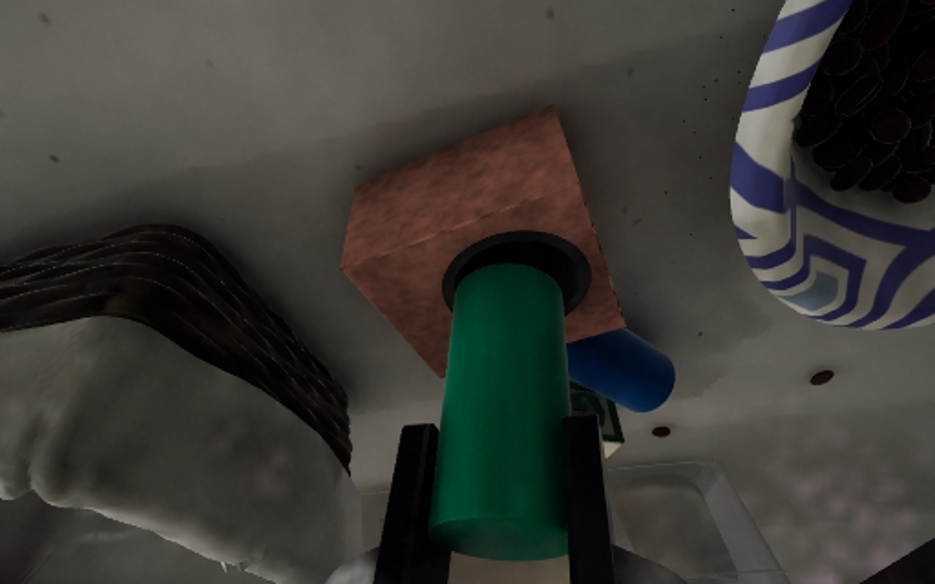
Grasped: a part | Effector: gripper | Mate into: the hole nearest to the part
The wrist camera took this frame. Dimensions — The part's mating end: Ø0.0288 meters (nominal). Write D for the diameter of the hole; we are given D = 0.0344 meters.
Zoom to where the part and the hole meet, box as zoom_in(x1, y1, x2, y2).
zoom_in(290, 164, 710, 584)
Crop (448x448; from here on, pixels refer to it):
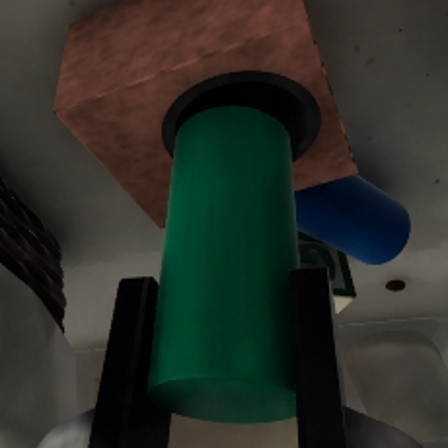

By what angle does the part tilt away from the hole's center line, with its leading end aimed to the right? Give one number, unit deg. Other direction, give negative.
+6.6

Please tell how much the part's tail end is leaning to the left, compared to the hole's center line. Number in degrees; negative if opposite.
+6.6

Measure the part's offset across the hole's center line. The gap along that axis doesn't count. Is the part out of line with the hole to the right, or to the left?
left

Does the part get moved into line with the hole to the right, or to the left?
right
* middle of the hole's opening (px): [240, 131]
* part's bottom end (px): [232, 144]
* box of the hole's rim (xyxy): [174, 81, 308, 173]
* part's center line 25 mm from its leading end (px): [230, 231]
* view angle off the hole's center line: 47.7°
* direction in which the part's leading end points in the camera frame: [0.07, -0.75, 0.66]
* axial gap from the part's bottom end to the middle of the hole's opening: 4.3 mm
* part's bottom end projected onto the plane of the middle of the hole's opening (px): [230, 132]
